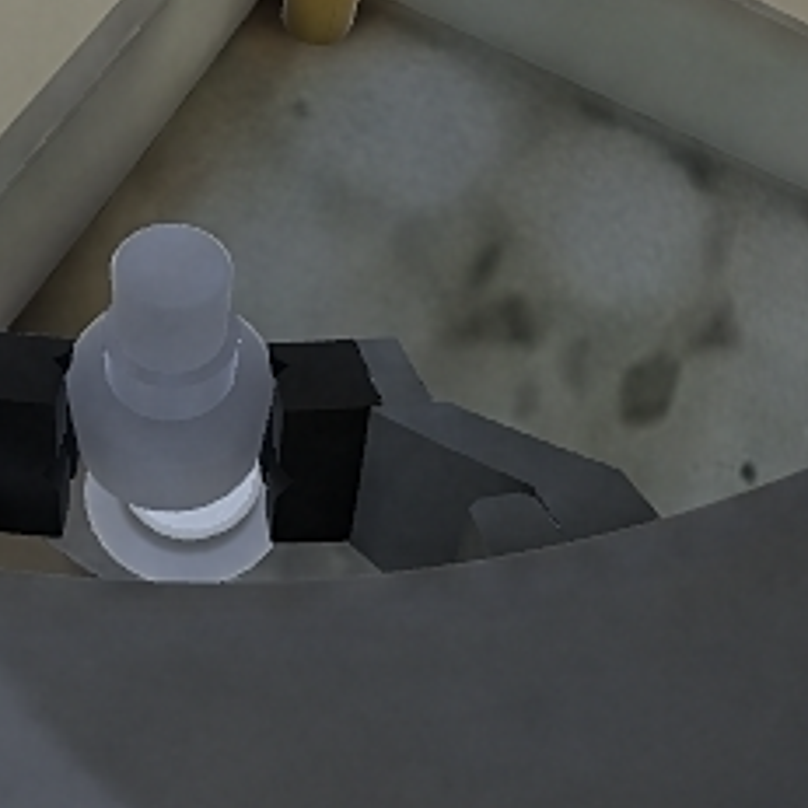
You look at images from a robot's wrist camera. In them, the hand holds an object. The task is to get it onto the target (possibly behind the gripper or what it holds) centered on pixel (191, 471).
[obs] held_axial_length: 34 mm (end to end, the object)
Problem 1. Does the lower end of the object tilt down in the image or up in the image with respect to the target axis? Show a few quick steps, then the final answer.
Lower end at [169, 430]
30 mm back along its center line: [171, 288]
If it were straight, that would be at [165, 387]
The difference has a component of 103.3 px up in the image
At about 10.76 px/mm, that's 103.3 / 10.76 = 9.6 mm
Its top leans asin(9.6 / 30) = 19° that way, so its lower end points down in the image
So: down
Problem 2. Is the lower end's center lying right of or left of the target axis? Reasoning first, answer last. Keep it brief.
Lower end at [169, 430], target at [191, 471]
Gap along the axis ≈ 3.8 mm
Pushed straight on, it lands at [170, 434]
Its miss has a component of 21.3 px left
Scale that way ≈ 8.28 px/mm
Offset = 21.3 / 8.28 = 2.6 mm
So: left
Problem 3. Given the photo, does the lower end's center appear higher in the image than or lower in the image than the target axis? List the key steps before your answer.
Lower end at [169, 430], target at [191, 471]
Gap along the axis ≈ 3.8 mm
Pushed straight on, it lands at [170, 434]
Its miss has a component of 36.7 px up in the image
Scale that way ≈ 7.65 px/mm
Offset = 36.7 / 7.65 = 4.8 mm
So: higher
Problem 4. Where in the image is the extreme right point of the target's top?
[259, 469]
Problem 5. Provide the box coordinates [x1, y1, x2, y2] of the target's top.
[123, 409, 259, 534]
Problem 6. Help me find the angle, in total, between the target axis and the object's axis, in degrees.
19
